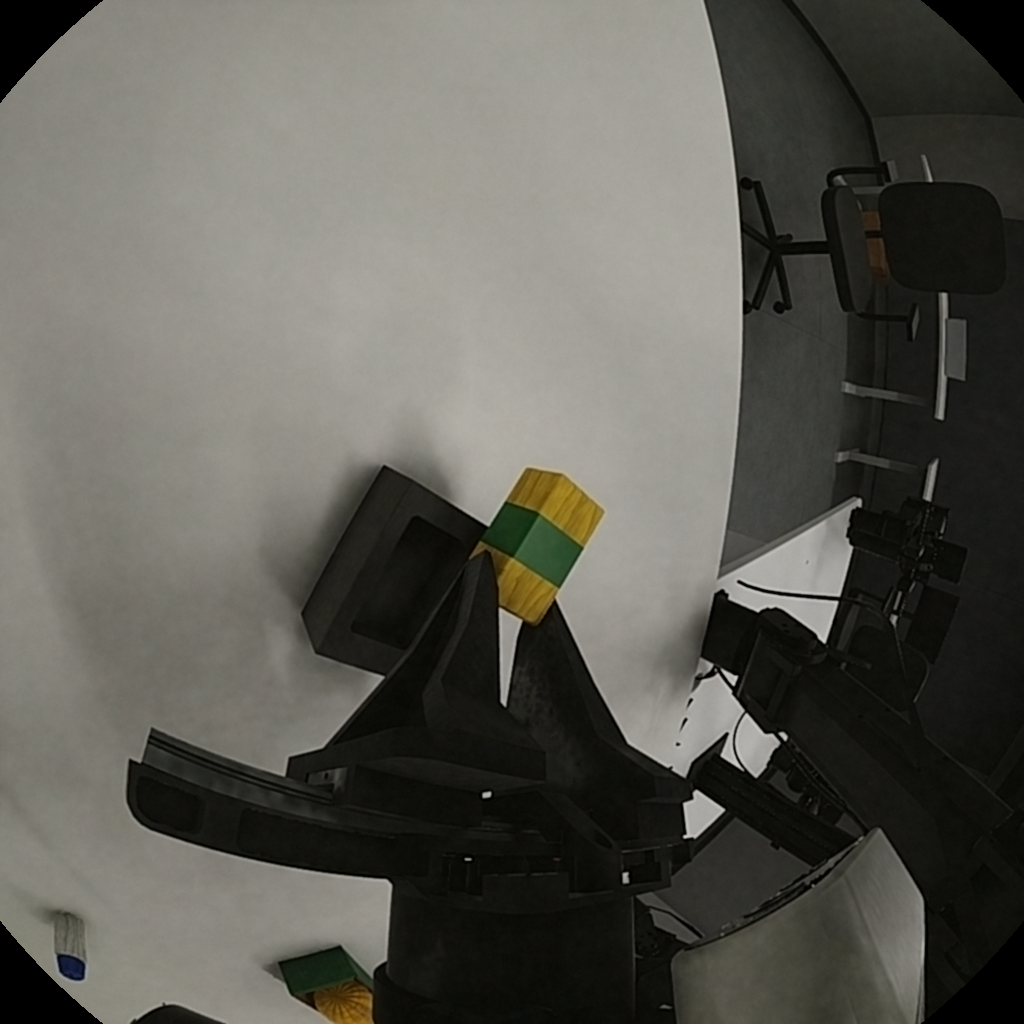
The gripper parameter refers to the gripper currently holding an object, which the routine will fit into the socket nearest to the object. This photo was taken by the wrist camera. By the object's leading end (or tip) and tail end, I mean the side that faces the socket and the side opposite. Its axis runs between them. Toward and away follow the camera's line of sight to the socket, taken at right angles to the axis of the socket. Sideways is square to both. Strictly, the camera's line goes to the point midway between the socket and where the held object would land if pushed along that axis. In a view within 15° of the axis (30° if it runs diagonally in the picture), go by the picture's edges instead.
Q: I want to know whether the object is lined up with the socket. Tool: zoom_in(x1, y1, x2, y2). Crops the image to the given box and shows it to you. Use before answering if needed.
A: zoom_in(310, 300, 710, 700)
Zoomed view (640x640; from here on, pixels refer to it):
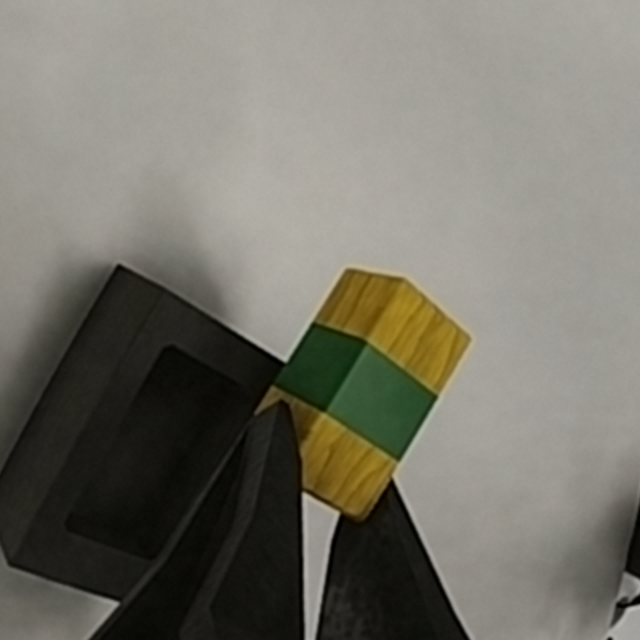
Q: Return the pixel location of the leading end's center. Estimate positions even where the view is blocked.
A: (328, 380)
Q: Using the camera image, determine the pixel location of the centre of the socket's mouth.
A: (159, 459)
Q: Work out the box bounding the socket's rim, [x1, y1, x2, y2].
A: [60, 341, 255, 563]
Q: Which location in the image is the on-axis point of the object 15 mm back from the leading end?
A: (365, 396)
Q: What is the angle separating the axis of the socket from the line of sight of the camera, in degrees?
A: 32
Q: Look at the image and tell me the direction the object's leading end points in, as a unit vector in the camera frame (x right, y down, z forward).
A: [-0.50, -0.18, 0.85]
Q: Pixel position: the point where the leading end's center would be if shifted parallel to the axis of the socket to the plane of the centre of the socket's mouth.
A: (302, 366)
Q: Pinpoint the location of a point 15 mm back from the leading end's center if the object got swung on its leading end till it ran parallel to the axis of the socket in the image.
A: (369, 401)
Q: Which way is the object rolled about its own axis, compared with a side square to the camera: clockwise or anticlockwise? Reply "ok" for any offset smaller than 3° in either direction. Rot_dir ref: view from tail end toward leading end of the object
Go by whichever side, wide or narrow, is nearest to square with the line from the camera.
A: clockwise
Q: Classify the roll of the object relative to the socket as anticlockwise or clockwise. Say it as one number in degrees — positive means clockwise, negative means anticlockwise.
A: 3
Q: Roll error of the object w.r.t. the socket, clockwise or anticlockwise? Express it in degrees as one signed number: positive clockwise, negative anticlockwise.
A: 3
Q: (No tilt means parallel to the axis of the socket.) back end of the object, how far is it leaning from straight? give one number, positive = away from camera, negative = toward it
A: -6°
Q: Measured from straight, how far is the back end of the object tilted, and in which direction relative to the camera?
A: 6°, toward the camera
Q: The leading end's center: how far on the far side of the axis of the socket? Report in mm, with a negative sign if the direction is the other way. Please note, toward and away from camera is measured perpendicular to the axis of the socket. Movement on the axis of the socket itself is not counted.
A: 16
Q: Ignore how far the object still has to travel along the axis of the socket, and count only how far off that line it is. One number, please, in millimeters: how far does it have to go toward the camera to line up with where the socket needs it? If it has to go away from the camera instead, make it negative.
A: +16 mm
